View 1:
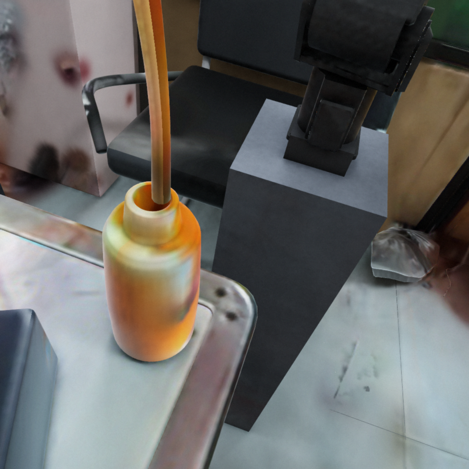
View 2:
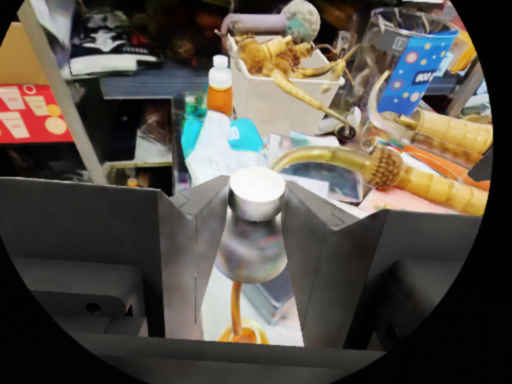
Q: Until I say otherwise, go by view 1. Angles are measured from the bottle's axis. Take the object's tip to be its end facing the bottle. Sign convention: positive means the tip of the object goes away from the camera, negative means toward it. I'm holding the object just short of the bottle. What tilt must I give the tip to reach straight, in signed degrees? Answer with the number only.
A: -6
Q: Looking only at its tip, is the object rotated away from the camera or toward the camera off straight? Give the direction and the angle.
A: Away from the camera, 6°
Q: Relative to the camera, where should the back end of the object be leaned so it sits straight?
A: Away from the camera
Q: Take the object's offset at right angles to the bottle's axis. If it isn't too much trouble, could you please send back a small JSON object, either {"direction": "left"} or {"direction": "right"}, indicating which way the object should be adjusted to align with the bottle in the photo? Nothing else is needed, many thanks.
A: {"direction": "left"}
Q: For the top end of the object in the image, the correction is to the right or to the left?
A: right
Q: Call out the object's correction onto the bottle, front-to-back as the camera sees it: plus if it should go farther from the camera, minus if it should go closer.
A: +6 mm
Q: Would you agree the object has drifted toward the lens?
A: Yes
